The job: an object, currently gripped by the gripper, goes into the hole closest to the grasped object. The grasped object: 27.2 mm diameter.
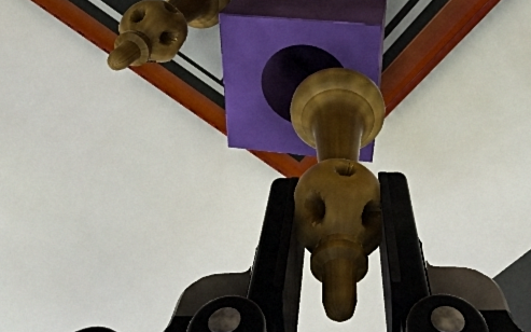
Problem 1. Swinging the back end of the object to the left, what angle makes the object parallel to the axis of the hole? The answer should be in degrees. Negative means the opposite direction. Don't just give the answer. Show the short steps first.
Leading end at [337, 106]
50 mm back along its center line: [338, 237]
If it were straight, that would be at [306, 222]
The difference has a component of 36.3 px to the right
At about 4.84 px/mm, that's 36.3 / 4.84 = 7.5 mm
Its back end leans asin(7.5 / 50) = 9° that way, so its leading end points to the left
Final answer: 9
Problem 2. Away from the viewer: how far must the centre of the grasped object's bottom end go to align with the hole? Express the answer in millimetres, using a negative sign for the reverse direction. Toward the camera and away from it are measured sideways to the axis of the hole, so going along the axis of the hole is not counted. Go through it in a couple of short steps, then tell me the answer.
Leading end at [337, 106], hole at [305, 86]
Gap along the axis ≈ 19.4 mm
Pushed straight in, it lands at [345, 77]
Its miss has a component of 21.7 px toward the viewer
Scale that way ≈ 2.68 px/mm
Offset = 21.7 / 2.68 = 8.1 mm
Final answer: 8.1
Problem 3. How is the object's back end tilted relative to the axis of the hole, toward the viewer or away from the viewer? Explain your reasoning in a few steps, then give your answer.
Leading end at [337, 106]
50 mm back along its center line: [338, 237]
If it were straight, that would be at [306, 222]
The difference has a component of 5.3 px away from the viewer
At about 3.71 px/mm, that's 5.3 / 3.71 = 1.4 mm
Its back end leans asin(1.4 / 50) = 2° that way, so its leading end points toward the viewer
Final answer: away
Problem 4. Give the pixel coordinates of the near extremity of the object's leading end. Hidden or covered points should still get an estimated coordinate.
[351, 67]
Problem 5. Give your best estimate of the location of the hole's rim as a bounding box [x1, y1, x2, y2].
[261, 44, 350, 125]
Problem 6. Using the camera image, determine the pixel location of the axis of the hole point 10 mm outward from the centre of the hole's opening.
[299, 100]
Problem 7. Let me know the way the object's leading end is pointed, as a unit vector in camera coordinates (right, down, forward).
[0.02, -0.48, 0.87]
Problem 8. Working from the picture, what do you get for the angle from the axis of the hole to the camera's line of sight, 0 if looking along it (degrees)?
29°
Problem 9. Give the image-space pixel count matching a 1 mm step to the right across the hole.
3.0
